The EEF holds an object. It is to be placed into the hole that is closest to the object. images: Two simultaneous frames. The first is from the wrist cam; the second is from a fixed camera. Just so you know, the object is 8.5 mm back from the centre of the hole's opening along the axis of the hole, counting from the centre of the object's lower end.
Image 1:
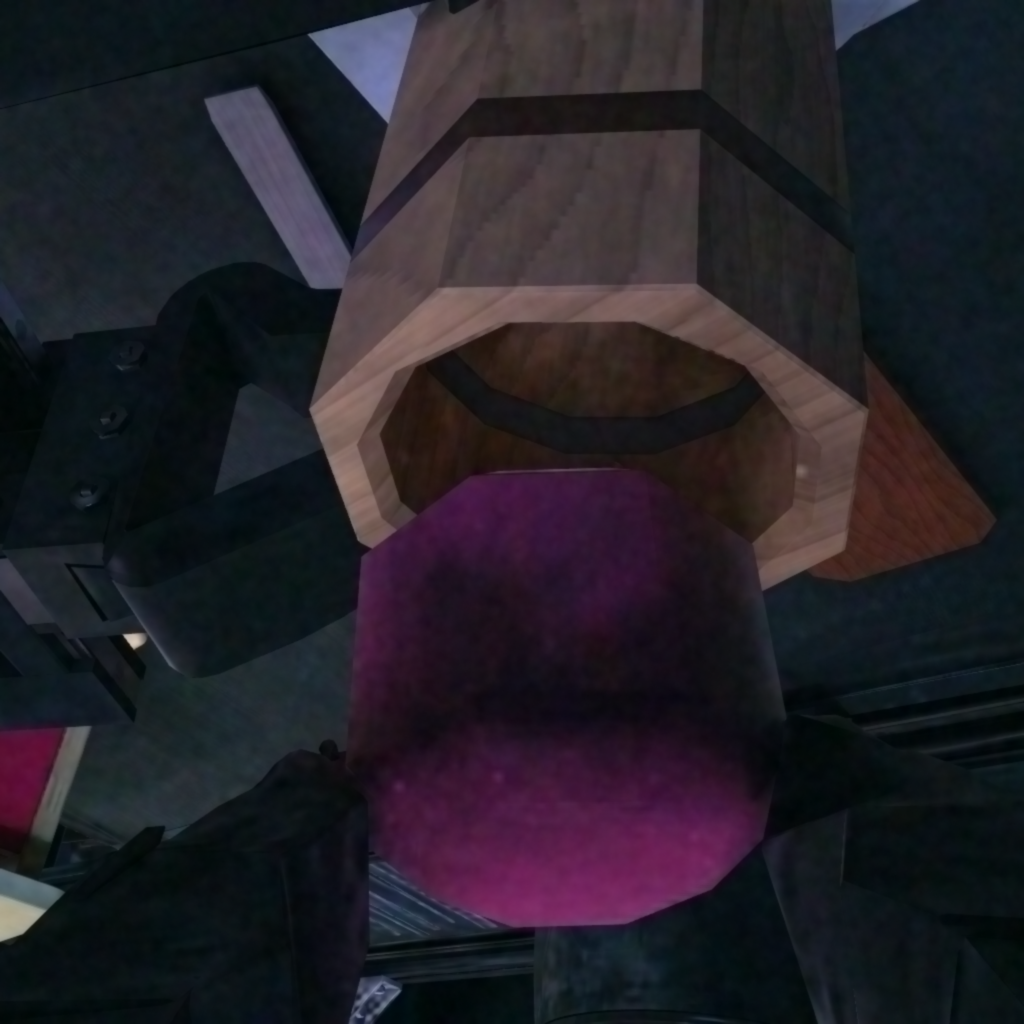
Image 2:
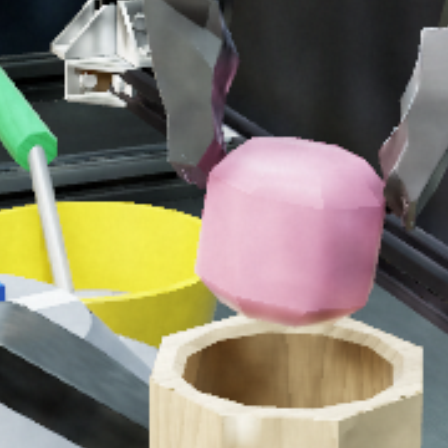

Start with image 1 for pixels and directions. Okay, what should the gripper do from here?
Tilt the object's rear end 7° to the left and 5° further from the camera, pivoting on its leading end. Then push it straight in.
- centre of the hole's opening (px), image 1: [587, 481]
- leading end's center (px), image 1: [554, 550]
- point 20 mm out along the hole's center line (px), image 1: [566, 704]
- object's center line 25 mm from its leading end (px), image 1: [571, 868]
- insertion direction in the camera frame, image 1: [0.11, -0.80, 0.59]
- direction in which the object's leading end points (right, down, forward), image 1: [-0.02, -0.76, 0.65]
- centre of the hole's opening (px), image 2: [289, 362]
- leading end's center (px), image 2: [280, 306]
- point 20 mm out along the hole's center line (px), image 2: [291, 242]
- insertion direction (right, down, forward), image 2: [0.00, 0.97, 0.23]
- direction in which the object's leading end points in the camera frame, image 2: [-0.15, 0.97, 0.18]
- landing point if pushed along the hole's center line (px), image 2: [279, 356]
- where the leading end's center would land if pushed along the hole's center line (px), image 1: [563, 462]
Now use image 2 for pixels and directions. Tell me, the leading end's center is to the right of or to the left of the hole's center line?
left
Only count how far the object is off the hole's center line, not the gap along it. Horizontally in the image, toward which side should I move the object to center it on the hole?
The right.
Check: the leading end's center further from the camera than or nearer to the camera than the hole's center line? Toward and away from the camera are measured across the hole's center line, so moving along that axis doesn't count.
further
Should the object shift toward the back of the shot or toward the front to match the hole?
Toward the front
